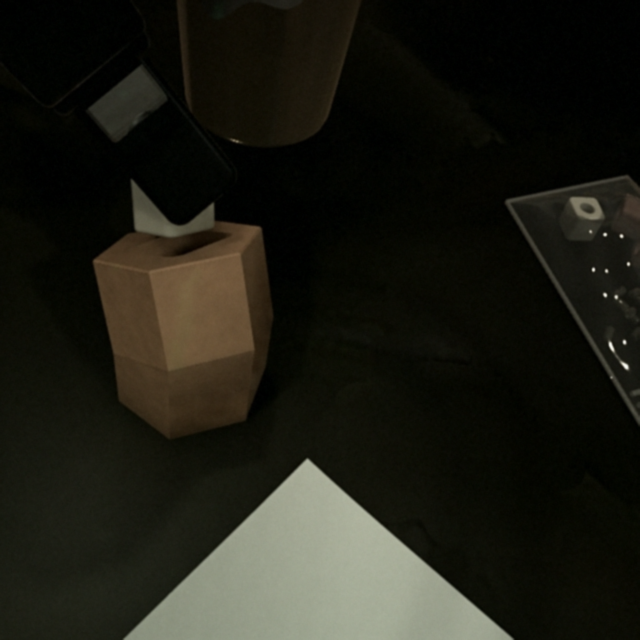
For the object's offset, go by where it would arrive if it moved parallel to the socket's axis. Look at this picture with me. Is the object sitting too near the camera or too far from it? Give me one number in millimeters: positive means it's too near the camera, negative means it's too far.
-1.9 mm

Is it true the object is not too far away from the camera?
No

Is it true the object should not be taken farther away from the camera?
Yes

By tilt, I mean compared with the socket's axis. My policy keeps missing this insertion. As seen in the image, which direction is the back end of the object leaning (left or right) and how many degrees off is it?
Right, 7 degrees

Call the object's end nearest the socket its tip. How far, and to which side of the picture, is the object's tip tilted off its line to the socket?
7° to the left

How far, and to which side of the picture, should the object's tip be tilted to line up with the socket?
7° to the right
